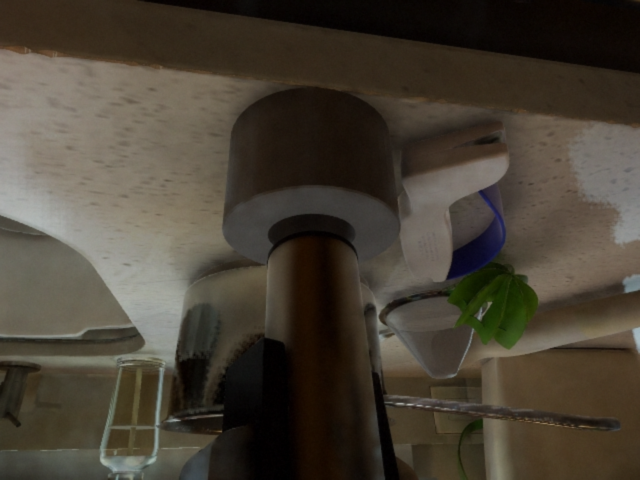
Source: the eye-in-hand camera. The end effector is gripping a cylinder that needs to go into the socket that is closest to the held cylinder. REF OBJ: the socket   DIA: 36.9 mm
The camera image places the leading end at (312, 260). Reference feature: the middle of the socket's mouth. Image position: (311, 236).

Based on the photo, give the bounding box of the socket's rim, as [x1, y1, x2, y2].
[267, 213, 355, 255]

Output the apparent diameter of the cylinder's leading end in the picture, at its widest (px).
90 px

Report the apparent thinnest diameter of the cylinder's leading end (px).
57 px

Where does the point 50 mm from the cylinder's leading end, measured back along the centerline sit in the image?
(318, 398)

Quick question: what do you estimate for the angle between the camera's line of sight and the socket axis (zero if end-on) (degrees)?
62°

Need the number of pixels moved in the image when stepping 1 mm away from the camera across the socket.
1.1

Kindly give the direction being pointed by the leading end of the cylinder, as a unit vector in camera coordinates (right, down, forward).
[-0.04, -0.76, 0.65]

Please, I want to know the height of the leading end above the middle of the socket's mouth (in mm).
19 mm

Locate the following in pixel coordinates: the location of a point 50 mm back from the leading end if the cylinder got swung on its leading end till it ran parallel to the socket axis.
(314, 408)

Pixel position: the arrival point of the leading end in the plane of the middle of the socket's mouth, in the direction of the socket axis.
(311, 214)

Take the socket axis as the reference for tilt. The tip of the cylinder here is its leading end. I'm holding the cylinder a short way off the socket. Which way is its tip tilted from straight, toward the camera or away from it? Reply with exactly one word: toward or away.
away

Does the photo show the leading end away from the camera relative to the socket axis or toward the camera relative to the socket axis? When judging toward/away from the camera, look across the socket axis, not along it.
Toward

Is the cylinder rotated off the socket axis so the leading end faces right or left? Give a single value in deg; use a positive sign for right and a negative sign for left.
-1

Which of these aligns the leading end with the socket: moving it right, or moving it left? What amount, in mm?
0 mm

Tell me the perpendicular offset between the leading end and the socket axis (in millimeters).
18 mm
